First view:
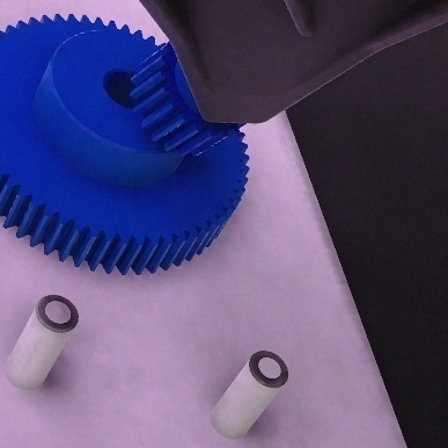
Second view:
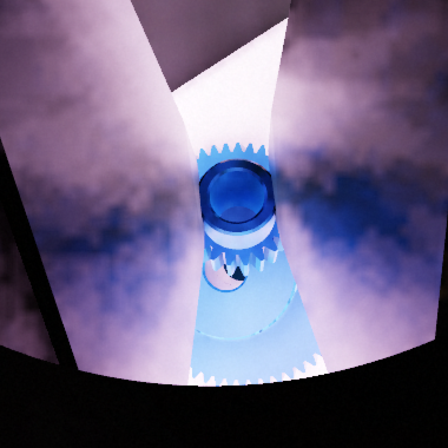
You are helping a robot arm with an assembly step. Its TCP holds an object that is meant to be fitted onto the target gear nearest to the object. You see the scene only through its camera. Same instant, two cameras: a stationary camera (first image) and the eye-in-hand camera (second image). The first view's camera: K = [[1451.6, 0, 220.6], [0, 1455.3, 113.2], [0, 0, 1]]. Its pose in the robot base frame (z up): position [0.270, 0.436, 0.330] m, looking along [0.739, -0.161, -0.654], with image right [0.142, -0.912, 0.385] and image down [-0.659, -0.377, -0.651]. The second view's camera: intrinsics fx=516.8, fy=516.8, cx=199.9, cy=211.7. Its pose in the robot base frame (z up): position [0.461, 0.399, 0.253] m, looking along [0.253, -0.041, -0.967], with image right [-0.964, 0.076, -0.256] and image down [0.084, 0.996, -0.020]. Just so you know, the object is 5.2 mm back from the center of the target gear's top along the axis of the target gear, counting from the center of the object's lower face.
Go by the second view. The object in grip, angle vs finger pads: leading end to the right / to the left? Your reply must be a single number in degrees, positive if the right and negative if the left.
-1
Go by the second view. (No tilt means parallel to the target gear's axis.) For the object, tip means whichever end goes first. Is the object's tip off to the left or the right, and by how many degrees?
The left, 9°
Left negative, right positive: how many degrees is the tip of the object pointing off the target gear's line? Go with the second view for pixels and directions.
-9°
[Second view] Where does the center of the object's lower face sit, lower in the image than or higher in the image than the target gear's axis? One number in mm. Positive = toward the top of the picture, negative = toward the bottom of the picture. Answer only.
9.6
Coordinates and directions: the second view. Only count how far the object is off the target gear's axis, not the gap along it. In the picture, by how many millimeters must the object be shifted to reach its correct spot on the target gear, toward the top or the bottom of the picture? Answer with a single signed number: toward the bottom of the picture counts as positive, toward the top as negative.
+9.6 mm
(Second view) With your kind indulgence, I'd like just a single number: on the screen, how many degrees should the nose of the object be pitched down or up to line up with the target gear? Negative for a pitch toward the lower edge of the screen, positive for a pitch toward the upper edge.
+17°
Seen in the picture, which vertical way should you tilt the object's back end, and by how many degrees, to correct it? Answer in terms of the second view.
Down, 17°
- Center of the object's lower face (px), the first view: [176, 105]
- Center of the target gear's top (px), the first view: [128, 88]
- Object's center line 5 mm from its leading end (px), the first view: [191, 95]
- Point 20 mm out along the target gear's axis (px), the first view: [164, 19]
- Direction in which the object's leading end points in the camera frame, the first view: [-0.60, 0.38, 0.71]
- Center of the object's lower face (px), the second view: [238, 227]
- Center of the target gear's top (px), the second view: [225, 268]
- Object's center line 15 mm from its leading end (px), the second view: [237, 205]
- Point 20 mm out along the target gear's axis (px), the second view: [203, 277]
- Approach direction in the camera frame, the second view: [0.26, 0.02, 0.97]
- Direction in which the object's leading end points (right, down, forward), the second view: [0.09, 0.32, 0.94]
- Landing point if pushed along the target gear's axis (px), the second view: [242, 227]
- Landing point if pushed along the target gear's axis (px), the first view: [166, 122]
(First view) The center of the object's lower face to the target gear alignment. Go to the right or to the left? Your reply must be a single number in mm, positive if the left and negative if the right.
9.9
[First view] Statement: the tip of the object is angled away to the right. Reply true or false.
false
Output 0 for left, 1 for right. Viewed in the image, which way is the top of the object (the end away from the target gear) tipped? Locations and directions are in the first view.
1
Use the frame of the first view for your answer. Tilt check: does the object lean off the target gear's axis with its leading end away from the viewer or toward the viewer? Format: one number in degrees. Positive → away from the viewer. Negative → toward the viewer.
8
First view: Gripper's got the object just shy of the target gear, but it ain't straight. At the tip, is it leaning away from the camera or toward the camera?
Away
